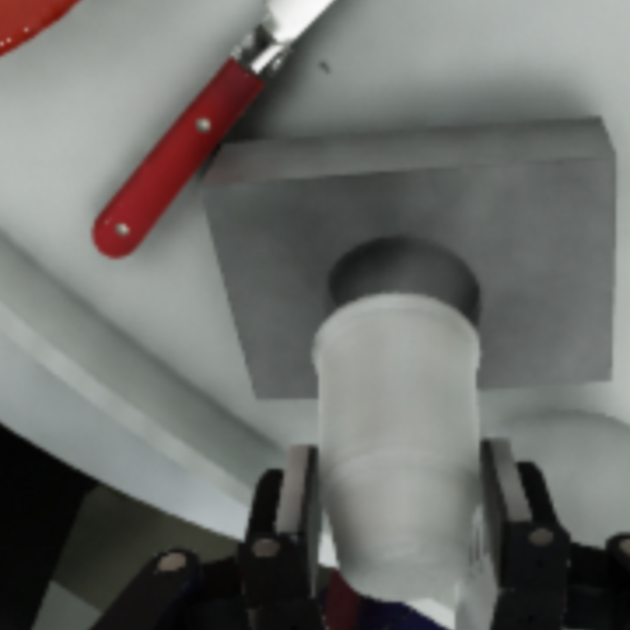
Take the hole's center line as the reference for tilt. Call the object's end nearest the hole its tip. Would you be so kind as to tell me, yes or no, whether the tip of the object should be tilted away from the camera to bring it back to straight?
Yes

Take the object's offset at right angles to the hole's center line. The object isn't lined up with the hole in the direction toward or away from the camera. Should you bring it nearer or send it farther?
Farther

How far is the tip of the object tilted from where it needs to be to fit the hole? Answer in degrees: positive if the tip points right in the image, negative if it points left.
-5°

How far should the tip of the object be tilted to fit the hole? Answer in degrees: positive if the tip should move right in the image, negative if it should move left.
+5°

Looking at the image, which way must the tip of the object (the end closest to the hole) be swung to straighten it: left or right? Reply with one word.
right
